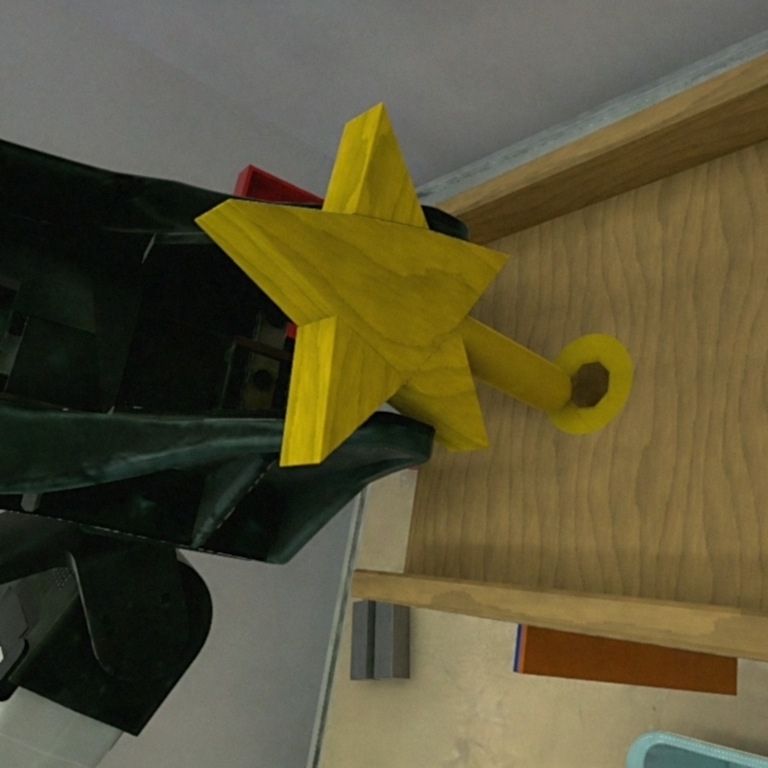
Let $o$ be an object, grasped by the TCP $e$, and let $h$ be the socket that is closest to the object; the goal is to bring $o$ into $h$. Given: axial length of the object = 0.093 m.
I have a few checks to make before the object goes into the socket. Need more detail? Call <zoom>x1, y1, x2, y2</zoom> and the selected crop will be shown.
<zoom>420, 310, 640, 530</zoom>
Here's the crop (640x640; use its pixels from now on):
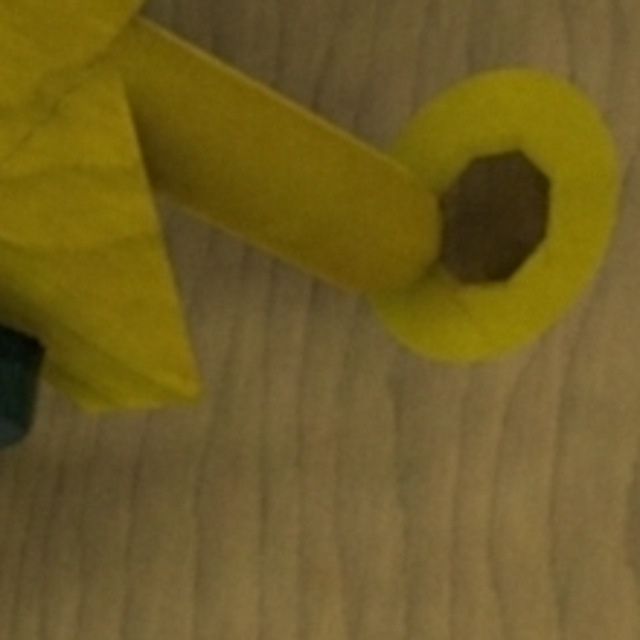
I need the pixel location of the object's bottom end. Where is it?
[400, 241]
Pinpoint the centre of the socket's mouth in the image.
[482, 213]
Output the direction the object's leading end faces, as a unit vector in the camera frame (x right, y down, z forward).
[0.72, 0.31, 0.62]
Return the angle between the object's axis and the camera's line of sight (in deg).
40
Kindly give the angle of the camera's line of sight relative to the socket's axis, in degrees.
41
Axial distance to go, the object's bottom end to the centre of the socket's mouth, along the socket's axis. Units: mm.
2.2 mm
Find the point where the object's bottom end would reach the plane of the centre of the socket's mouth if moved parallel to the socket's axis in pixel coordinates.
[417, 249]
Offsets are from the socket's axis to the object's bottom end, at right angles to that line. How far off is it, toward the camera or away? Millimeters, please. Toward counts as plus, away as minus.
-4.3 mm
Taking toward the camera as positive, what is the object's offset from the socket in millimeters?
-4.3 mm
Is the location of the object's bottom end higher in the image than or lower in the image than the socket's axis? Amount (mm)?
4.7 mm lower
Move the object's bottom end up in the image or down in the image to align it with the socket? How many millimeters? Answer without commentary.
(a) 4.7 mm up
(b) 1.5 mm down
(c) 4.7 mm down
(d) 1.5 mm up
a
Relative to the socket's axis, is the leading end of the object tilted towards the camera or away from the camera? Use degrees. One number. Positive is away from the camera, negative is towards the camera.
3
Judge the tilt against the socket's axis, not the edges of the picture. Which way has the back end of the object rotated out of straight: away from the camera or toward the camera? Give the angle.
Toward the camera, 3°
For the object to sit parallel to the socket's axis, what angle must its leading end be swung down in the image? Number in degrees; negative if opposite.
-2
